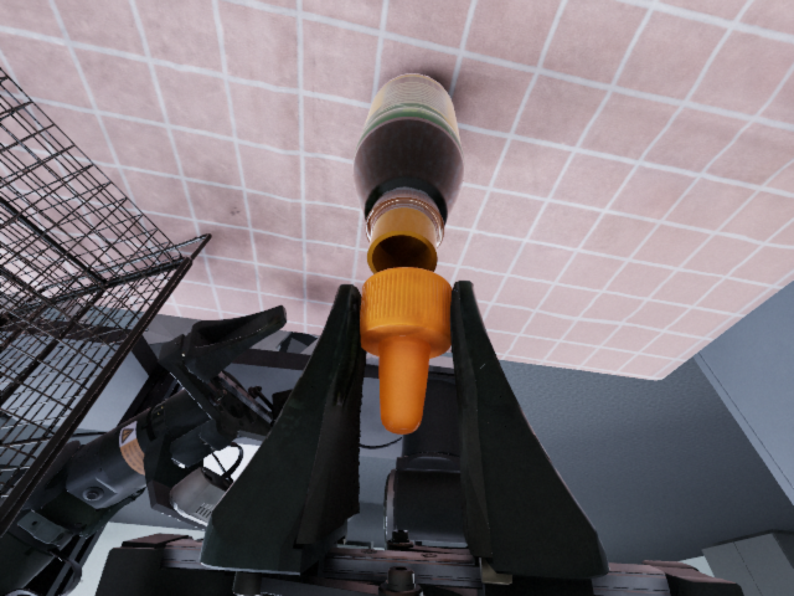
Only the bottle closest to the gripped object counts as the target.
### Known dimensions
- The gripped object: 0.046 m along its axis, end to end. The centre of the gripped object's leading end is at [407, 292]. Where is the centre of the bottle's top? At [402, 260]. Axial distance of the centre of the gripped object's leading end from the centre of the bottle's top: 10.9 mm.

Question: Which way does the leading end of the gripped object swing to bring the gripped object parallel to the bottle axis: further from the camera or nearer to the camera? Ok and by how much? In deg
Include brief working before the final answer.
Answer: If it were straight, the gripped object would be seen about 44° from end-on
It's seen about 58° from end-on
Its tail end leans 58 - 44 = 14° further from the camera, so its leading end points nearer to the camera
Answer: Further, 14°

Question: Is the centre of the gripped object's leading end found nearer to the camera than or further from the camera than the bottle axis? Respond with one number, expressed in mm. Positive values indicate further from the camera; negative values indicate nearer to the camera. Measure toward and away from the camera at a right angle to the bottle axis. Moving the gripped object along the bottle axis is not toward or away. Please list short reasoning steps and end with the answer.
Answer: Leading end at [407, 292], bottle at [402, 260]
Gap along the axis ≈ 10.9 mm
Pushed straight on, it lands at [408, 272]
Its miss has a component of 11.5 px further from the camera
Scale that way ≈ 2.13 px/mm
Offset = 11.5 / 2.13 = 5.4 mm
Answer: 5.4
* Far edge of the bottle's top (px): [400, 286]
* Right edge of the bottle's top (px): [437, 262]
